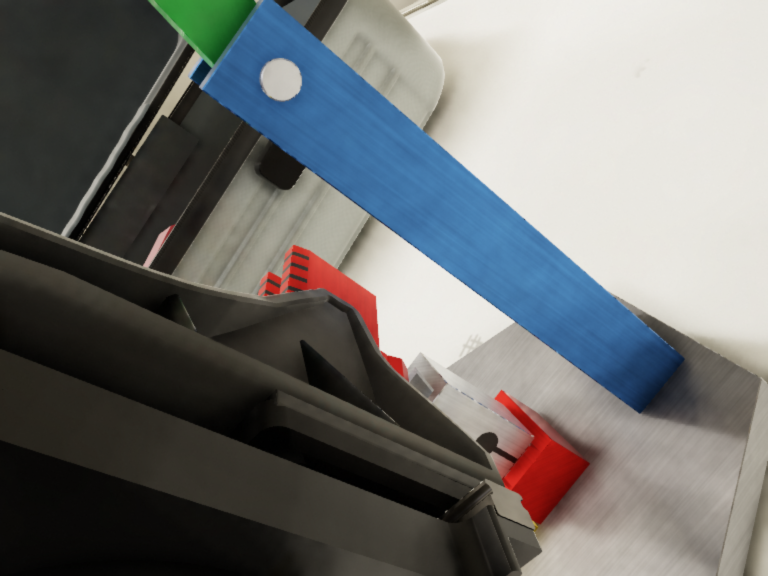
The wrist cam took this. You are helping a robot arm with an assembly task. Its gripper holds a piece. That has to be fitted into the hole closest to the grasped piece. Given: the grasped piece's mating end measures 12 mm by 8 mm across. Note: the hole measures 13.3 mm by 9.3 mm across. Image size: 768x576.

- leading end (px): (404, 385)
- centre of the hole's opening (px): (413, 392)
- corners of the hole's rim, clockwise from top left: (414, 369), (432, 390), (411, 416), (395, 393)
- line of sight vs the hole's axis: 54°
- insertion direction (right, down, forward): [0.73, 0.49, 0.48]
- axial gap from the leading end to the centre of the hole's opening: 6.4 mm
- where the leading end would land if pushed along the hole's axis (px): (419, 393)
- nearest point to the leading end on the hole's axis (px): (399, 383)
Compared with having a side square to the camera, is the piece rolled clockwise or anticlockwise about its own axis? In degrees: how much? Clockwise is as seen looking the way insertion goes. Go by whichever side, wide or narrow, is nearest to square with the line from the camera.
clockwise, 33°
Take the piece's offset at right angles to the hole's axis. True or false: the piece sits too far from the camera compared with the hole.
False
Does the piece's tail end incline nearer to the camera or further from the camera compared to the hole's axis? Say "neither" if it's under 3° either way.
further
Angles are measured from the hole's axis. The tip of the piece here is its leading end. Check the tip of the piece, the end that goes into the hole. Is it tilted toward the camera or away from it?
Toward the camera
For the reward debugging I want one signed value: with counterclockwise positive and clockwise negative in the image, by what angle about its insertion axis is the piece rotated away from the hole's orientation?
-20°
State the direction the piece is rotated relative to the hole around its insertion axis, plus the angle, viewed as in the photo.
clockwise, 20°
